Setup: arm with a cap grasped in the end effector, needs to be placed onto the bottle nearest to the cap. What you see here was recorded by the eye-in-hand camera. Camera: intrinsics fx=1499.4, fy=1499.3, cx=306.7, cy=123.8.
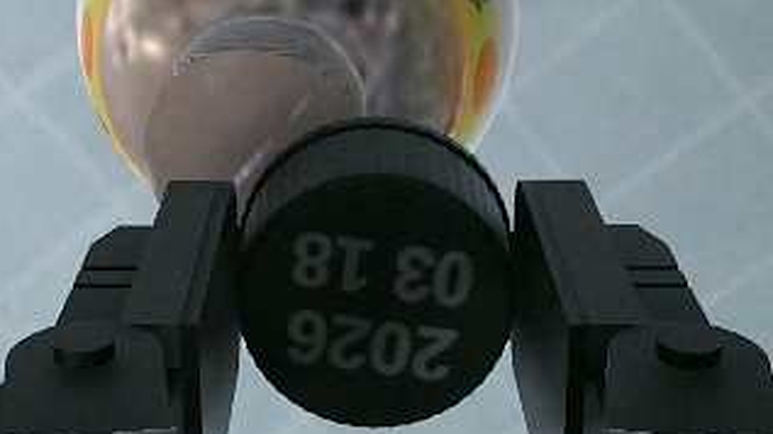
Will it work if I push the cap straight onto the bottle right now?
No. Tilt the cap's tail end 3° left, pivoting on its leading end. Move the cap 16 mm left and 5 mm toward the camera. Then push it straight on.
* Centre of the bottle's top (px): (250, 156)
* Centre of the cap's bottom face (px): (374, 244)
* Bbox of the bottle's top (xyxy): [142, 52, 358, 256]
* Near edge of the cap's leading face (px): (402, 117)
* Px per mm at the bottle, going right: 8.7
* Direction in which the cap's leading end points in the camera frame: [0.03, -0.31, 0.95]
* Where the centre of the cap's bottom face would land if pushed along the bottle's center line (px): (376, 224)
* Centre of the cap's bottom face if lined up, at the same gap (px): (244, 174)
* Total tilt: 3°
